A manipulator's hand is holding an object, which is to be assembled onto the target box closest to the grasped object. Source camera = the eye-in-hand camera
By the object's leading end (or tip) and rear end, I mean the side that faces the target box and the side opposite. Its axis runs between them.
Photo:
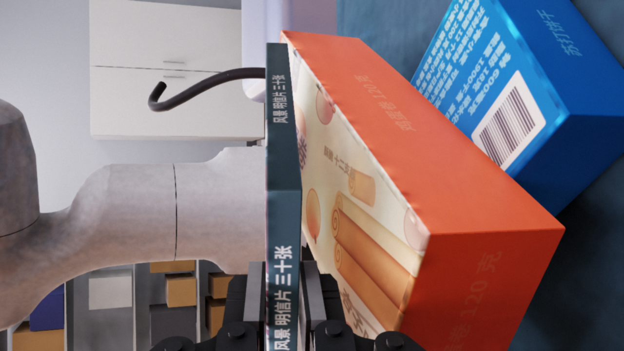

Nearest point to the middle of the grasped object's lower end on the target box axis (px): (275, 173)
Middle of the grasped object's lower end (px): (291, 190)
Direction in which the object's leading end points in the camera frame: [1.00, -0.01, 0.08]
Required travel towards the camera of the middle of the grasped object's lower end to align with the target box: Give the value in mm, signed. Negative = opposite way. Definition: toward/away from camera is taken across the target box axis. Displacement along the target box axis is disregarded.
-29.8
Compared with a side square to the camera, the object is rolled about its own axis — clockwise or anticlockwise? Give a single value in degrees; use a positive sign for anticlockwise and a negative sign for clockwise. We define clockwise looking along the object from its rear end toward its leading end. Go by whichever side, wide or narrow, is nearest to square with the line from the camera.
-33
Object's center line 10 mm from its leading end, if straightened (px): (270, 191)
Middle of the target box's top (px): (316, 172)
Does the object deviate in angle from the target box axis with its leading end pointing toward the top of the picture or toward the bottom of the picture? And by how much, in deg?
0°
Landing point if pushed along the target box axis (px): (335, 190)
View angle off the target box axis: 72°
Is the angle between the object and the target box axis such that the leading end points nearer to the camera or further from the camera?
Nearer
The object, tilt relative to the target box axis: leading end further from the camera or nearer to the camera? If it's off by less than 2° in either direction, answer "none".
Nearer
